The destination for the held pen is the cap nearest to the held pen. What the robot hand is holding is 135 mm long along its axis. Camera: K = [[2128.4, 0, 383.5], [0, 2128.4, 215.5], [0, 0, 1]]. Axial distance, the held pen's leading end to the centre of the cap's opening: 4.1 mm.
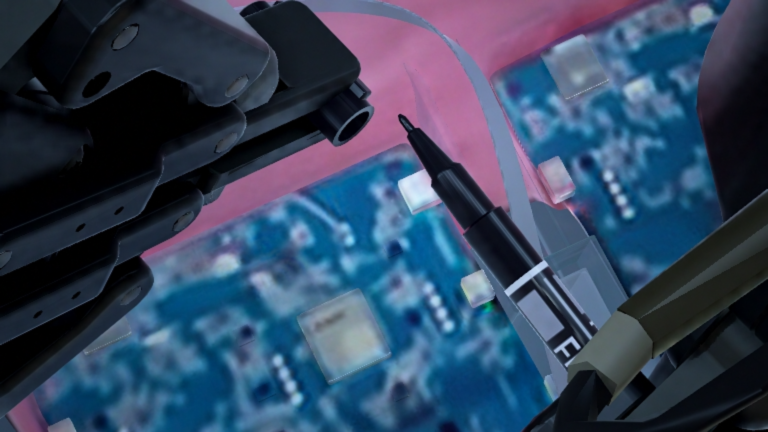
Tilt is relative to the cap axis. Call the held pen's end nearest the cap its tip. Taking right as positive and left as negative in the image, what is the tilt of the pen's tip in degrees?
6°

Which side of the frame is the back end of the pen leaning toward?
Left

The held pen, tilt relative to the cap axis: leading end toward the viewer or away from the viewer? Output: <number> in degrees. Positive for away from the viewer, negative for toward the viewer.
-10

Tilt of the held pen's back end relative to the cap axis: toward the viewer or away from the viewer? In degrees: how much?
10° away
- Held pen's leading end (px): (399, 114)
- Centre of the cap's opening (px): (353, 126)
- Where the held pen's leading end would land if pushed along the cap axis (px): (385, 100)
